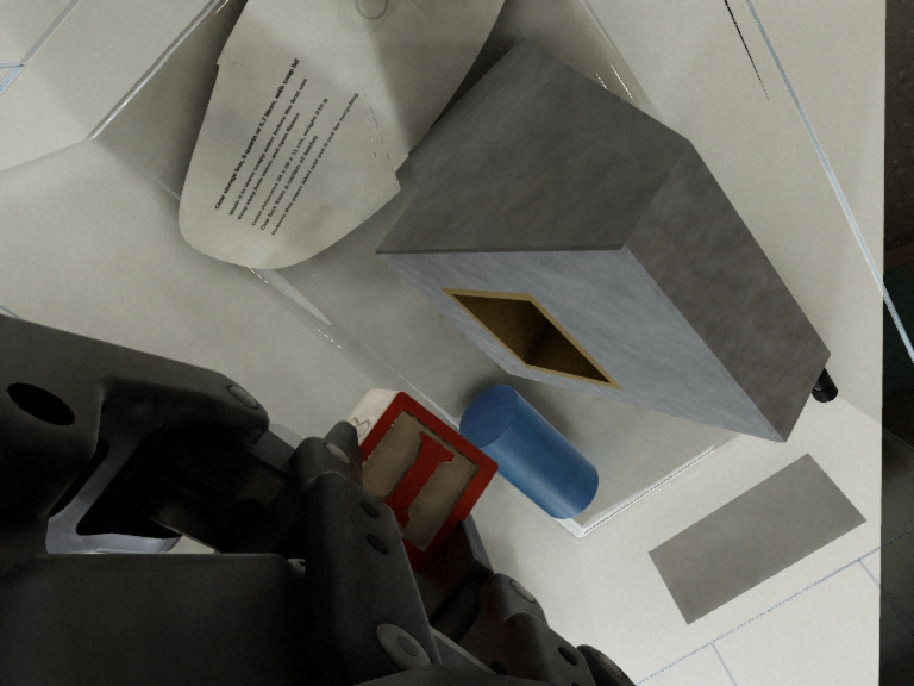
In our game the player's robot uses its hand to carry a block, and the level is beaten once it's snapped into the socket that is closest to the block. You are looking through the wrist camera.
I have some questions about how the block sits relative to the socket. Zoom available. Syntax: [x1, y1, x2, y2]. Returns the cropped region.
[290, 200, 640, 550]
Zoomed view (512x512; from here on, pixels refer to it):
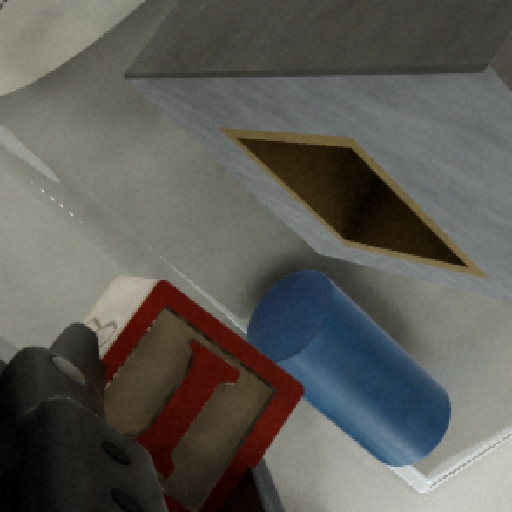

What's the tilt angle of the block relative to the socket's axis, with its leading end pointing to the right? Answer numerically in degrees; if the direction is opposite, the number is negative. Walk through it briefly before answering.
Leading end at [206, 326]
20 mm back along its center line: [135, 427]
If it were straight, that would be at [138, 429]
The difference has a component of 2.8 px to the left
At about 6.17 px/mm, that's 2.8 / 6.17 = 0.5 mm
Its rear end leans asin(0.5 / 20) = 1° that way, so its leading end points to the right
So: 1

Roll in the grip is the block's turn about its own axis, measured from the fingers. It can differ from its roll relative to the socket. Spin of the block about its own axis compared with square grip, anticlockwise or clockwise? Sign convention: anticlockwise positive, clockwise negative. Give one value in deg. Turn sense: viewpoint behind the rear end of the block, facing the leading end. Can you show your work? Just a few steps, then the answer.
Across its leading end, its midline runs from [137, 274] to [272, 376]
Square in the fingers, that would run from [136, 274] to [274, 377]
So it's rolled about 5° clockwise
So: -5

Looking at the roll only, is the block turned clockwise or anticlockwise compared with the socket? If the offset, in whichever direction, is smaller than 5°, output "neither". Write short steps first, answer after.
Across its leading end, its midline runs from [137, 274] to [272, 376]
Matched to the socket, that would run from [145, 276] to [262, 372]
So it's rolled about 15° anticlockwise
So: anticlockwise

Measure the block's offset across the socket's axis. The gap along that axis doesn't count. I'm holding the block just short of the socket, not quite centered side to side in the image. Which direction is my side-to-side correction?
Rightward.

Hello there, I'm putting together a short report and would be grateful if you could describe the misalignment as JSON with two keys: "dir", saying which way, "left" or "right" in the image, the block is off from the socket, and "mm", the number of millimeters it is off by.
{"dir": "left", "mm": 8.1}

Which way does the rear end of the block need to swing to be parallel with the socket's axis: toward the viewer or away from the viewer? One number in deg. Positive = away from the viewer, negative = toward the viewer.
1

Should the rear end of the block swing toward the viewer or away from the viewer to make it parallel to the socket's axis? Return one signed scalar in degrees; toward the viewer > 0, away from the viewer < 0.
-1

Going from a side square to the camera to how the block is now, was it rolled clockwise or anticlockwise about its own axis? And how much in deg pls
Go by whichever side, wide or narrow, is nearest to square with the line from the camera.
17° clockwise

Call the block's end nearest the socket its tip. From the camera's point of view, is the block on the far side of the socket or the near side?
The far side

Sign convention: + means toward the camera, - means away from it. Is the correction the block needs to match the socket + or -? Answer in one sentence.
The correction is +.
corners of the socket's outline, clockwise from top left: [235, 137], [350, 147], [469, 267], [345, 240]
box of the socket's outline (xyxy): [235, 137, 469, 267]
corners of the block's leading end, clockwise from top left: [118, 272], [161, 276], [307, 388], [242, 366]
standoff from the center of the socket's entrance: 29.7 mm
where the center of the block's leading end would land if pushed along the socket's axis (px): [300, 184]
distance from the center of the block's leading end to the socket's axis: 10.9 mm
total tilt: 1°
